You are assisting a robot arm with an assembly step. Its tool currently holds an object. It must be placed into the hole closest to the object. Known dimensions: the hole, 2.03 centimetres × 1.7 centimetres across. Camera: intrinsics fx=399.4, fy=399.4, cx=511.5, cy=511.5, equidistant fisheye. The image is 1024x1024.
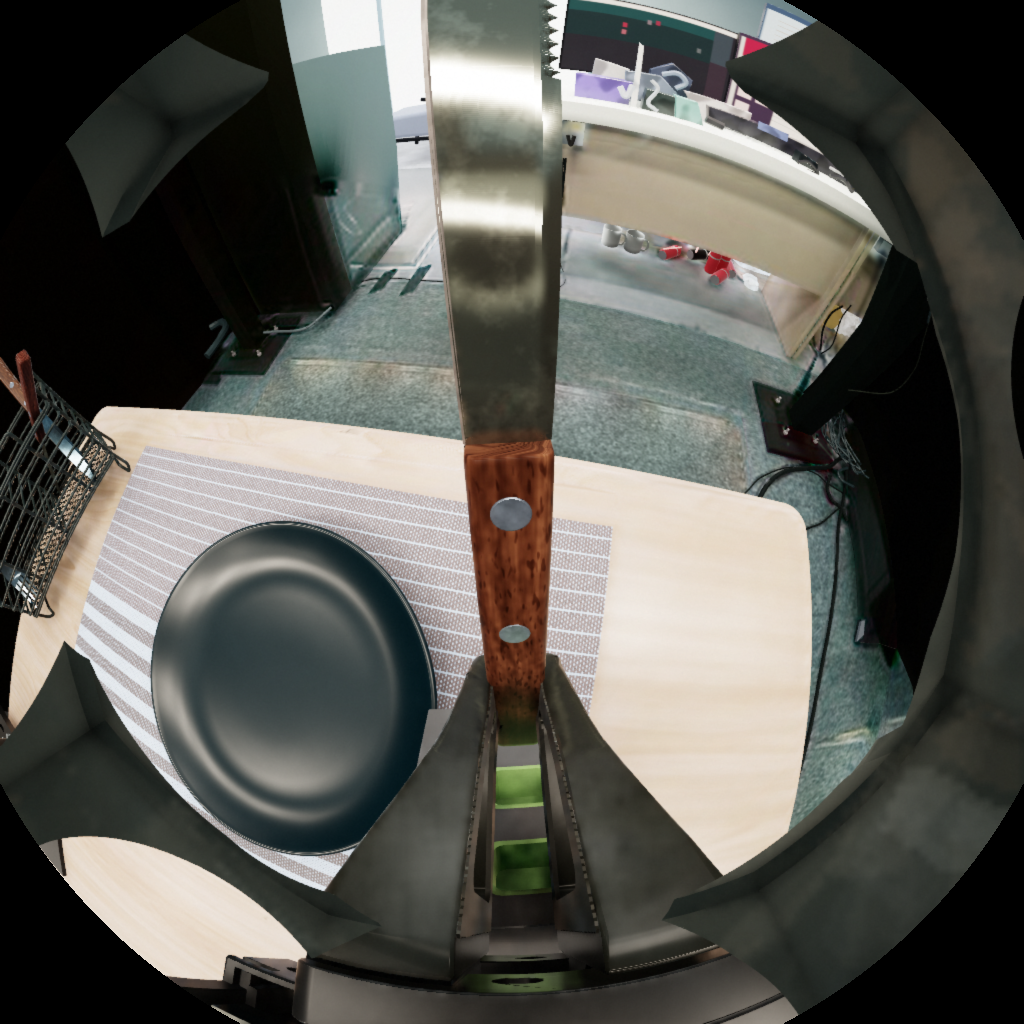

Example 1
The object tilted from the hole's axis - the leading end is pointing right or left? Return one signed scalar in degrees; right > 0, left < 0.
0

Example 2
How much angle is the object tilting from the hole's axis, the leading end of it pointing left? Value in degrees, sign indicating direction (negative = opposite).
0

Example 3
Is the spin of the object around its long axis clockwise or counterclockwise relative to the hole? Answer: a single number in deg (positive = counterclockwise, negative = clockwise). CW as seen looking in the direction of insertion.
-1

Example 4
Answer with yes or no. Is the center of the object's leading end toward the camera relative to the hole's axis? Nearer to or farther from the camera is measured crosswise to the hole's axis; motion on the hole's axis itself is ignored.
No

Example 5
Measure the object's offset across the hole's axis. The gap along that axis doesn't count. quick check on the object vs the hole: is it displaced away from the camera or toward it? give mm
away from the camera, 1.8 mm

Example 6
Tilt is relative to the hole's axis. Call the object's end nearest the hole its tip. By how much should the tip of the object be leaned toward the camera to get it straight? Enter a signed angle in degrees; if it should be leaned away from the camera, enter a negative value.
27°
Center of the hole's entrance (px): (520, 785)
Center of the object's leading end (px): (517, 732)
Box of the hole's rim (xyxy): [490, 767, 552, 805]
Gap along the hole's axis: 25.3 mm
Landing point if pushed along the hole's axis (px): (519, 782)
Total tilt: 27 deg
